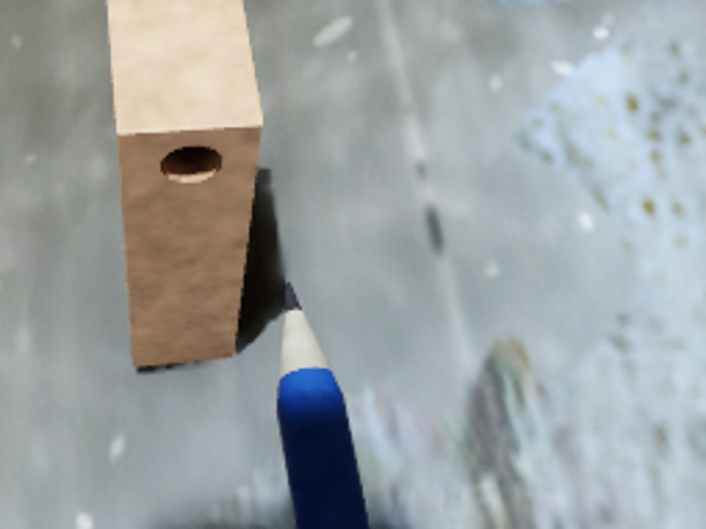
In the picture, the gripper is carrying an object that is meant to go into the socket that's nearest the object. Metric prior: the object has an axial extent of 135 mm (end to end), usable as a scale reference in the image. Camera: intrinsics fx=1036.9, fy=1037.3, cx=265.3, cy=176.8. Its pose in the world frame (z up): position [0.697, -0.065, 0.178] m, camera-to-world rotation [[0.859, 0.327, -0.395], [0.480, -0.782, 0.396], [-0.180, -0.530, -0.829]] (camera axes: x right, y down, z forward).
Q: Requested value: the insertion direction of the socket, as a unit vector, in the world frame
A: [-0.61, 0.80, 0.00]
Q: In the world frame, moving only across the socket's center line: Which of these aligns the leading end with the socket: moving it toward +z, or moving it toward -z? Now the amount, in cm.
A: -z, 0.6 cm
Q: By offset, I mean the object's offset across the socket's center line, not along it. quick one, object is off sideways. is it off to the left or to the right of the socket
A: to the right
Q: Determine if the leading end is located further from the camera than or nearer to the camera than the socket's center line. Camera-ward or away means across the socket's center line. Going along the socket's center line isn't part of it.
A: Nearer
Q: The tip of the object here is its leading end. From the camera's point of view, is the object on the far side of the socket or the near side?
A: The near side
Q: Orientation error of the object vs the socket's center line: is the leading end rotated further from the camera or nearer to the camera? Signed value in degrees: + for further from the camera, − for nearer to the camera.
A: -1
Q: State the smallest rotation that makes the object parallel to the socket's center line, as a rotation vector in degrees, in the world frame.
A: [0, 0, -1]
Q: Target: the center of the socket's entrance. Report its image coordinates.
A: [191, 164]
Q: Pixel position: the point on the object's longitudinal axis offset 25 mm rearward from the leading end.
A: [326, 495]
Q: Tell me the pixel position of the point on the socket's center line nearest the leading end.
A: [211, 324]
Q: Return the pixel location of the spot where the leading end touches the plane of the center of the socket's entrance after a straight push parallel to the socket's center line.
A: [260, 120]
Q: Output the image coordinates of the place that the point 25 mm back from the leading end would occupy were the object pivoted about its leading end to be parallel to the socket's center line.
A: [324, 494]
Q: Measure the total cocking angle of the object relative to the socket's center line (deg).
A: 1°
